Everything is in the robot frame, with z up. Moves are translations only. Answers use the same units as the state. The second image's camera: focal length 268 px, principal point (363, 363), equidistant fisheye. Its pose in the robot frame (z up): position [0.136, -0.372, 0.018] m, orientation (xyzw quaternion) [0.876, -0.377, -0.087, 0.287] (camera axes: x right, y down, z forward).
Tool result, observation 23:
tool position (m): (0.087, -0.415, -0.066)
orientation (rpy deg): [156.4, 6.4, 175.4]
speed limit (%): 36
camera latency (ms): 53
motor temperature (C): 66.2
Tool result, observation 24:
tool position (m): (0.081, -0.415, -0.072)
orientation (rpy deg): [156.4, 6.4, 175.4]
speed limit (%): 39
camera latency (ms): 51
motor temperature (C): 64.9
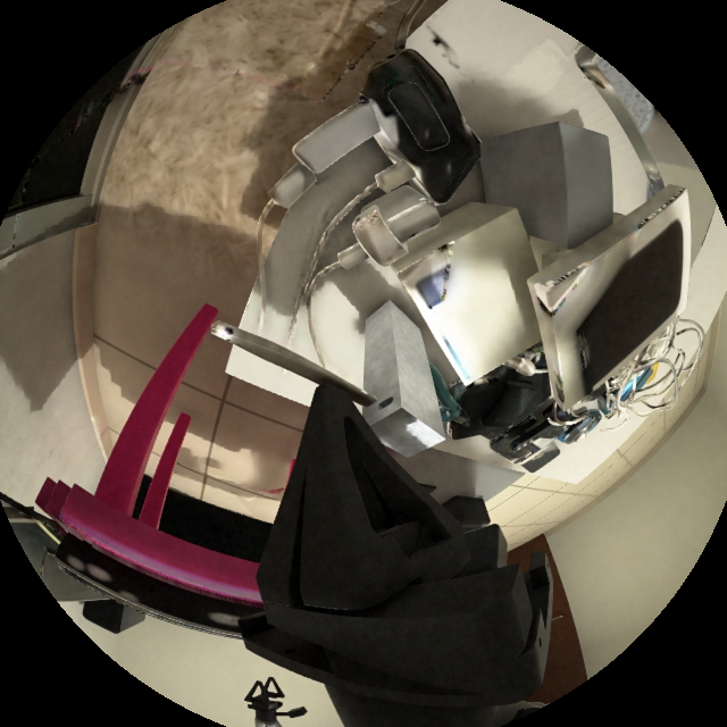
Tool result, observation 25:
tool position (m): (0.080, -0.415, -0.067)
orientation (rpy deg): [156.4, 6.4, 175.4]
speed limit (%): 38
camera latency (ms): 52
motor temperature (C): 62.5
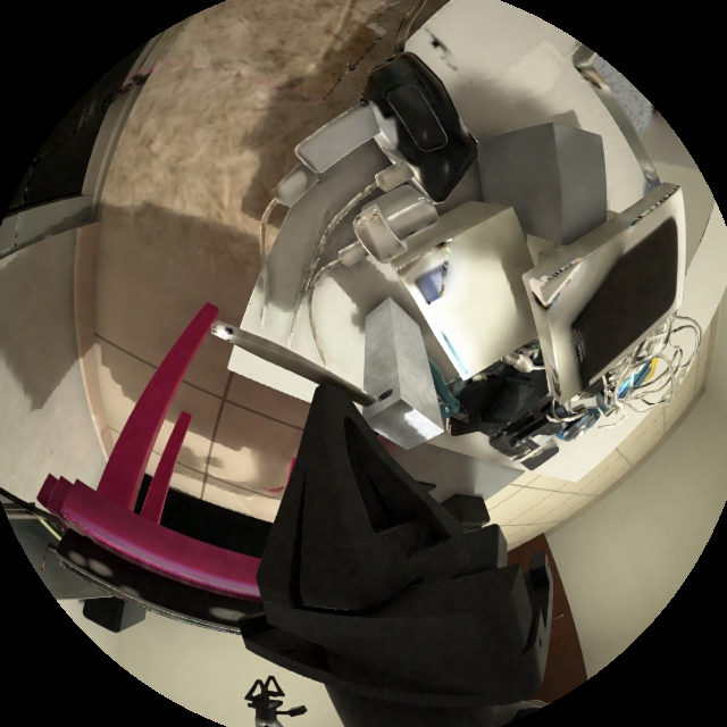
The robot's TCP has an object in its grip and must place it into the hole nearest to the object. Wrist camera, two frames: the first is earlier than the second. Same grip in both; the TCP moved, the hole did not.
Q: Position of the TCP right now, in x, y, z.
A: (0.080, -0.415, -0.067)
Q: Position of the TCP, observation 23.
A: (0.087, -0.415, -0.066)
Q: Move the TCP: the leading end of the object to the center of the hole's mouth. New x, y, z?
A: (0.086, -0.417, -0.069)
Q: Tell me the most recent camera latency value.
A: 52 ms
